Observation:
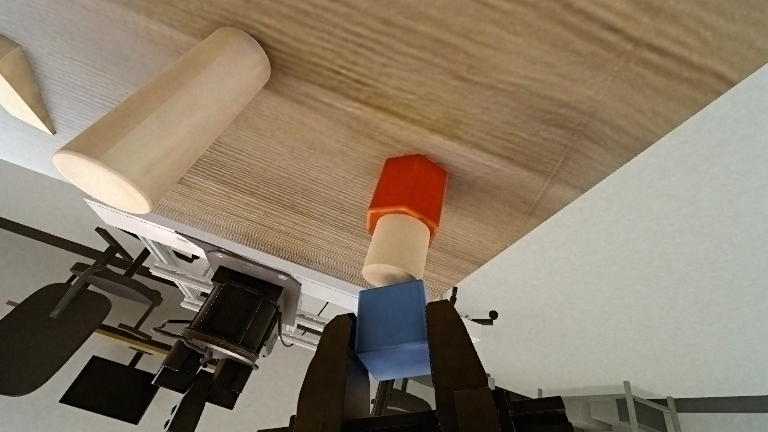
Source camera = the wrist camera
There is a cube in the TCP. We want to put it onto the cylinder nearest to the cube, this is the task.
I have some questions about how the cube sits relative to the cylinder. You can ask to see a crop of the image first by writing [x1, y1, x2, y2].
[310, 240, 480, 410]
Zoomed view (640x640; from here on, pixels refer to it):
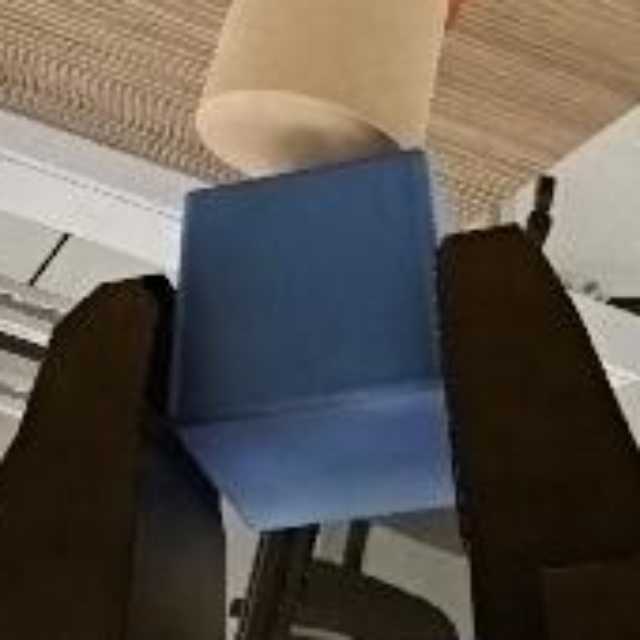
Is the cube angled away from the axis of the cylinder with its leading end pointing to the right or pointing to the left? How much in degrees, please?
13° left
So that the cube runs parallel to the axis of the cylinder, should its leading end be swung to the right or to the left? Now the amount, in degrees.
13° right
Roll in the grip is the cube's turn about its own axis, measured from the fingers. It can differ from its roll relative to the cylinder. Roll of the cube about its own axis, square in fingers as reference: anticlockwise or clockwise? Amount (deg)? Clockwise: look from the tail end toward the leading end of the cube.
1° clockwise
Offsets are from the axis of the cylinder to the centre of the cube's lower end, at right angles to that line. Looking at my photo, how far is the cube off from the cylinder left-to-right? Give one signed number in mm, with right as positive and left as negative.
+5.8 mm
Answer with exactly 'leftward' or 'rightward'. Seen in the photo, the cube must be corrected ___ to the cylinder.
leftward
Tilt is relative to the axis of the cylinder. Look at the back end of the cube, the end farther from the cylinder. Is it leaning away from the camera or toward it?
Toward it
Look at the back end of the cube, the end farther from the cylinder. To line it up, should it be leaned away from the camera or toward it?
Away
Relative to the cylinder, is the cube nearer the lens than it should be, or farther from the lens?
Farther
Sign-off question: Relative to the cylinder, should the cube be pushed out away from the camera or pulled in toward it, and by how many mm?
In toward the camera, 2.6 mm
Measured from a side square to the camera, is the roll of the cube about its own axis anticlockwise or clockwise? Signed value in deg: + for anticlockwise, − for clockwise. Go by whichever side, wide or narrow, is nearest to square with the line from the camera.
14
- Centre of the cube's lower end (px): (331, 232)
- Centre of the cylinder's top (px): (303, 152)
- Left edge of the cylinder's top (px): (193, 123)
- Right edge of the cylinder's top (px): (415, 182)
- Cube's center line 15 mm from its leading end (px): (336, 344)
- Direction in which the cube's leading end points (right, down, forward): [0.00, -0.65, 0.76]
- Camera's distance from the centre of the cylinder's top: 15.3 cm
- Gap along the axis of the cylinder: 8.2 mm
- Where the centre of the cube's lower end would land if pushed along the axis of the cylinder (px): (345, 172)
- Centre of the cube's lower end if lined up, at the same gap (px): (288, 212)
